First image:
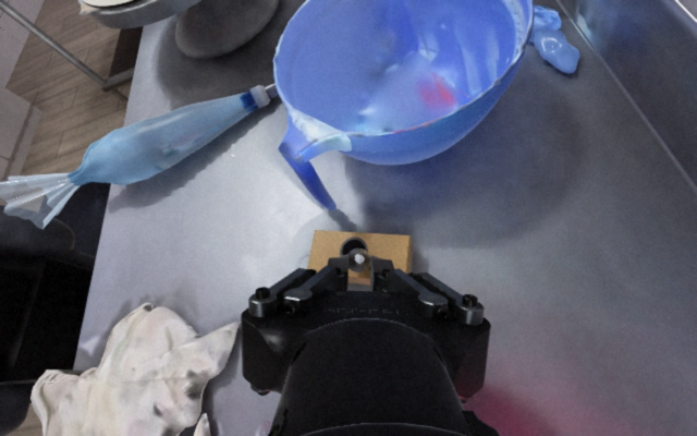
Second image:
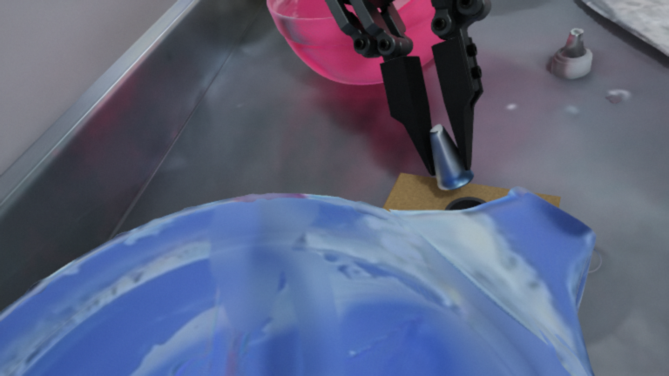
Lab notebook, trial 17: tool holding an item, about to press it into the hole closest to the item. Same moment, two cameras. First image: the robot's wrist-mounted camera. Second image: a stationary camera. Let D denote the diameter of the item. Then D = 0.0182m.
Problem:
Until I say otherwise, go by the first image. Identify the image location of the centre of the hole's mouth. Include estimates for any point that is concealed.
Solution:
[353, 250]

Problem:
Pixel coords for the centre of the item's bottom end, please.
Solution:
[357, 260]

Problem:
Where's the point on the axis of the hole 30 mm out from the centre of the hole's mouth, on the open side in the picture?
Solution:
[342, 239]

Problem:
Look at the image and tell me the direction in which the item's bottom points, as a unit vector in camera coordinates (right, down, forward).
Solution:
[-0.01, 0.16, 0.99]

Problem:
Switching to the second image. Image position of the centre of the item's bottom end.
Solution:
[455, 180]

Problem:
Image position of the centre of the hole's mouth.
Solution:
[468, 214]

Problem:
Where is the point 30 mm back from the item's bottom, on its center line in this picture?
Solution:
[435, 127]

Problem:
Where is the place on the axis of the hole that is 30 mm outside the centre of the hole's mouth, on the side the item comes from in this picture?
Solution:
[466, 170]

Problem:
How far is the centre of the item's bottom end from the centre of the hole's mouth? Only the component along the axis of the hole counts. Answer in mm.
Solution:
12.3 mm

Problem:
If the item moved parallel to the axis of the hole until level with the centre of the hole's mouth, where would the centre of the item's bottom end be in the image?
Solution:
[456, 196]

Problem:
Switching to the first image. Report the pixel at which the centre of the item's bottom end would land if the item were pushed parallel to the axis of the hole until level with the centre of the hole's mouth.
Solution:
[361, 264]

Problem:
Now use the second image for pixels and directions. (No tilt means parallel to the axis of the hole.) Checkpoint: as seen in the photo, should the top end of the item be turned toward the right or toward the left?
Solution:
right

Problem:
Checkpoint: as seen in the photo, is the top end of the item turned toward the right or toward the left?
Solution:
left

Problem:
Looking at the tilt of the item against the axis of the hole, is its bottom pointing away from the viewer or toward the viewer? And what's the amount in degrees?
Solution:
toward, 16°

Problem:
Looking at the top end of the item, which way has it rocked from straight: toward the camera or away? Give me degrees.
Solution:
Away from the camera, 16°

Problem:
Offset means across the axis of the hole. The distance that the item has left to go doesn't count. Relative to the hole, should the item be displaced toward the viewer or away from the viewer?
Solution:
Toward the viewer

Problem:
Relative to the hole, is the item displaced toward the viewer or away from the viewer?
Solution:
Away from the viewer

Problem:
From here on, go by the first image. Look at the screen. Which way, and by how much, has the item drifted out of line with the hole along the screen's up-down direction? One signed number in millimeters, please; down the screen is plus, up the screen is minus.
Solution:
+11.5 mm

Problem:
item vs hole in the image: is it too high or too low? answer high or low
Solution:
low

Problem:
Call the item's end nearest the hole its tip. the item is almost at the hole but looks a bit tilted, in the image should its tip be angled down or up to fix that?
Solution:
its tip should be angled down.

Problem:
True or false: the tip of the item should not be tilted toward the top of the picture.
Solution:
True
